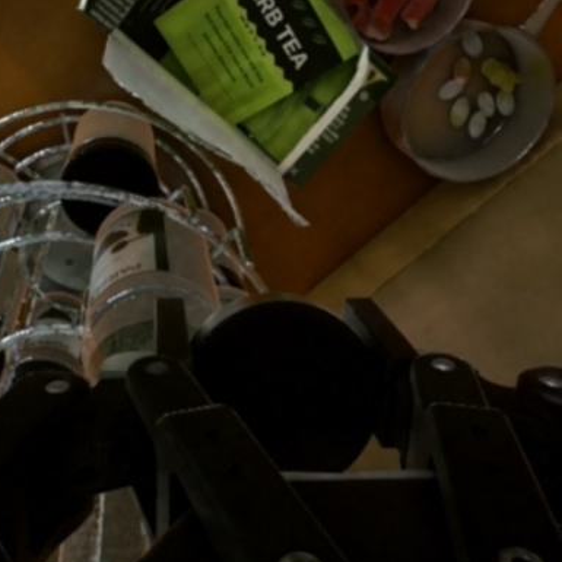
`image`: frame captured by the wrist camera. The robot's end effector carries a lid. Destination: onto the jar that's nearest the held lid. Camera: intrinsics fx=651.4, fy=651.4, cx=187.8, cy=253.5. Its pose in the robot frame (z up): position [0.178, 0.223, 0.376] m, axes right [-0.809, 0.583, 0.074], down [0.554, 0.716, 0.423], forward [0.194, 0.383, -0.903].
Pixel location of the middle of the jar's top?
[156, 353]
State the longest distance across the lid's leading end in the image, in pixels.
187
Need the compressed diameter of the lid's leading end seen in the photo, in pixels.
180
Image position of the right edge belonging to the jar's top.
[230, 340]
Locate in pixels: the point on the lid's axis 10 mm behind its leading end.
[279, 397]
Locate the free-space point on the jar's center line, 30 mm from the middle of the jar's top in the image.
[159, 420]
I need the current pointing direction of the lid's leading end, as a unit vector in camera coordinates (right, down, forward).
[-0.04, -0.10, 0.99]
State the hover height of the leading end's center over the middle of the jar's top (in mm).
34.2
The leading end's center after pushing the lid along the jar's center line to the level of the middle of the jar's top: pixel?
[249, 312]
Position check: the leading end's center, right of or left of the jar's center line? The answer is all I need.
Right
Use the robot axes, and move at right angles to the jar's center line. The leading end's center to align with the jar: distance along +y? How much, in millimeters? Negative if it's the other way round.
-5.5
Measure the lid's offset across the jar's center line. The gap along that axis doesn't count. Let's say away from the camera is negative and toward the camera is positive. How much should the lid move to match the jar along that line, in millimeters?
-8.2 mm
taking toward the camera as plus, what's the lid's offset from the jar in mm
+8.2 mm
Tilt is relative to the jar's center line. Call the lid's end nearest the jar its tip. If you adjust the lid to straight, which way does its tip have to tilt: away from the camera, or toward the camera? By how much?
Toward the camera, 19 degrees
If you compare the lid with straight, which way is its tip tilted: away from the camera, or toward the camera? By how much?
Away from the camera, 19 degrees
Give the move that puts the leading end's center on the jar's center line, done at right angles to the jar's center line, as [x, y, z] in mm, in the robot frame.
[29.1, -5.5, 0.0]
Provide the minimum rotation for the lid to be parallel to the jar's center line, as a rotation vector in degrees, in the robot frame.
[-17, 10, 0]
